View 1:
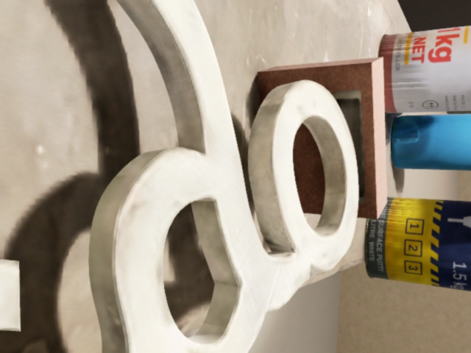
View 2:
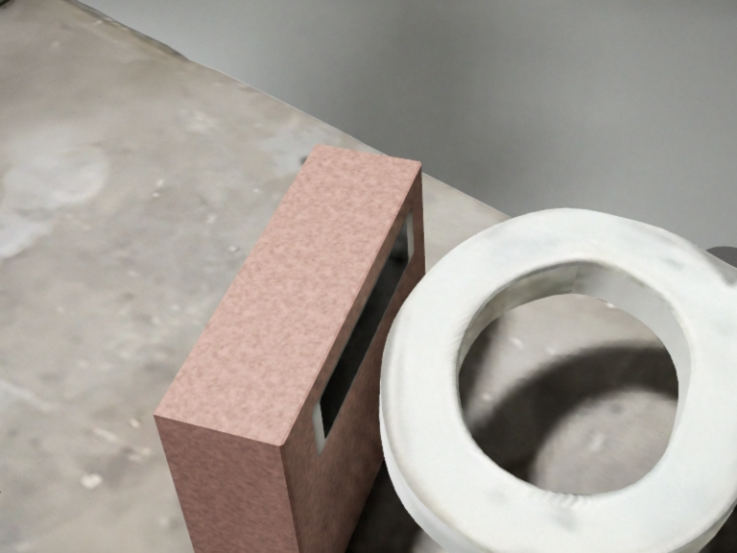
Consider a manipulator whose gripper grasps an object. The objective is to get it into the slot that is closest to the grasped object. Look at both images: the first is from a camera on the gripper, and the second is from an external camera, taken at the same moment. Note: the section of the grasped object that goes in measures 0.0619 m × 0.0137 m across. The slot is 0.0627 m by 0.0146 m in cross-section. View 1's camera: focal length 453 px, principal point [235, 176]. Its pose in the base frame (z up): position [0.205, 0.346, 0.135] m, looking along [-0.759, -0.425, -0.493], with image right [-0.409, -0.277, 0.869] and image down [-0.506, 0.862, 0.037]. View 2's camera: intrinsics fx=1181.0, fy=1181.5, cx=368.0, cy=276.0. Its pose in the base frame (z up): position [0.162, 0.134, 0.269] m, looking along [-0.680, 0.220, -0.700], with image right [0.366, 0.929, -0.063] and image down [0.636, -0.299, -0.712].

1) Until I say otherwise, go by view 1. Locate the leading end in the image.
[342, 142]
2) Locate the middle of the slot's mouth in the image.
[349, 149]
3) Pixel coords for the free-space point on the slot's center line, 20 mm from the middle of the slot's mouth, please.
[340, 158]
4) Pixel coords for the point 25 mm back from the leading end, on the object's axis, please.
[325, 157]
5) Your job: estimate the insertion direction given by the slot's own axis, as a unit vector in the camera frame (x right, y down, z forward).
[0.48, -0.32, 0.82]
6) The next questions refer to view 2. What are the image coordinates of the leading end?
[385, 354]
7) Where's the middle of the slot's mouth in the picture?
[368, 324]
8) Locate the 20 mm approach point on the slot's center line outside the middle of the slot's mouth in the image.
[446, 341]
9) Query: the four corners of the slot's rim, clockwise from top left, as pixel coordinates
[406, 220], [408, 260], [325, 440], [319, 400]
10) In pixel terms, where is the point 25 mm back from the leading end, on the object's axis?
[487, 377]
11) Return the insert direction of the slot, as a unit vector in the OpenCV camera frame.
[-0.94, -0.19, 0.28]
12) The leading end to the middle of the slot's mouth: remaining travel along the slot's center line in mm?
6 mm
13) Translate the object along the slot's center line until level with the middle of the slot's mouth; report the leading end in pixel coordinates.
[360, 348]
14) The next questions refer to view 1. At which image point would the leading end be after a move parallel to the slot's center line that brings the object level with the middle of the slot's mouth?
[345, 139]
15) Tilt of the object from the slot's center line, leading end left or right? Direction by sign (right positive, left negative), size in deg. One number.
6
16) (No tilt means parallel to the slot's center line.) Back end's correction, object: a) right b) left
a
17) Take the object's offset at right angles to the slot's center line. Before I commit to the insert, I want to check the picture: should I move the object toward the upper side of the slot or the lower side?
Move it toward the lower side in the picture.
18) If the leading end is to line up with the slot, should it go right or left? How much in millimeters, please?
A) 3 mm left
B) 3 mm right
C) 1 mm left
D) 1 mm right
B
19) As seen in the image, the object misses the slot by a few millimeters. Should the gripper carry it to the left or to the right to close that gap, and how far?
To the right, 3 mm
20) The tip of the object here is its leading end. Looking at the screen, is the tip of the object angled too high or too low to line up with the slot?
Too high
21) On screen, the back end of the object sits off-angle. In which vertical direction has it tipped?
Down
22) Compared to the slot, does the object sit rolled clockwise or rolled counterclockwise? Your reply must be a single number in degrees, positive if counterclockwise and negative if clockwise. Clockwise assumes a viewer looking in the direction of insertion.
10
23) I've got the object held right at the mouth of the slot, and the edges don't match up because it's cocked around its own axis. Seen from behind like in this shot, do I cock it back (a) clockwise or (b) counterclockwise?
a
